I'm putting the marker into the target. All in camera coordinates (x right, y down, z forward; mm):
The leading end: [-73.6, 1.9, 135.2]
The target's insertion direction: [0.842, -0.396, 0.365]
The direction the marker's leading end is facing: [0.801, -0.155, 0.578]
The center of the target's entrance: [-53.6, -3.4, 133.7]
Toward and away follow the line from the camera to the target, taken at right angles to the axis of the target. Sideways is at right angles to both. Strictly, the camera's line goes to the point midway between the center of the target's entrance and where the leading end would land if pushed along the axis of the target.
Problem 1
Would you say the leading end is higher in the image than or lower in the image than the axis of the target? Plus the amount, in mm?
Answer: higher, 2.0 mm
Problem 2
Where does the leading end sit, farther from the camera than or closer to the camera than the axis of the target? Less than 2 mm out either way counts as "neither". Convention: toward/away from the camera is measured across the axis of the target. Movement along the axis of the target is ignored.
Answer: farther
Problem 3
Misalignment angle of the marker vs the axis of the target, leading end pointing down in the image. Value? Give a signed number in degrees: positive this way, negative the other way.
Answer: 14
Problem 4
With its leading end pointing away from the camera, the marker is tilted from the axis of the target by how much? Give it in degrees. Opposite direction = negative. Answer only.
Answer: 12
